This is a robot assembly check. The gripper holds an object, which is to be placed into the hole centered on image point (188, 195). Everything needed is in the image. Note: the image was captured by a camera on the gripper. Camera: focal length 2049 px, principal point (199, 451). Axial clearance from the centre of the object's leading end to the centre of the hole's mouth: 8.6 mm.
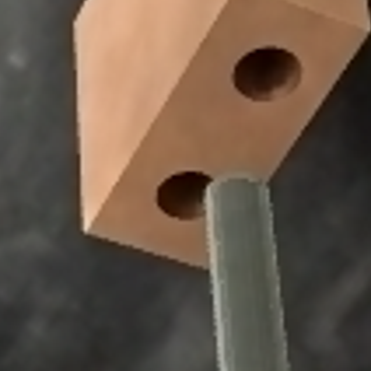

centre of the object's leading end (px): (236, 194)
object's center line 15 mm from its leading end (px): (247, 301)
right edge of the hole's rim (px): (221, 192)
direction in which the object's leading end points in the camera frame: [-0.06, -0.78, 0.63]
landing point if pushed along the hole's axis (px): (230, 138)
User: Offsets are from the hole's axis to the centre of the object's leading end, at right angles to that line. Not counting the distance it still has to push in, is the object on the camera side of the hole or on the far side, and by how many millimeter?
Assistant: On the camera side, 7.8 mm.
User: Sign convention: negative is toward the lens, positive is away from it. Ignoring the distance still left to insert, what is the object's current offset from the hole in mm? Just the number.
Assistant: -7.8
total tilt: 1°
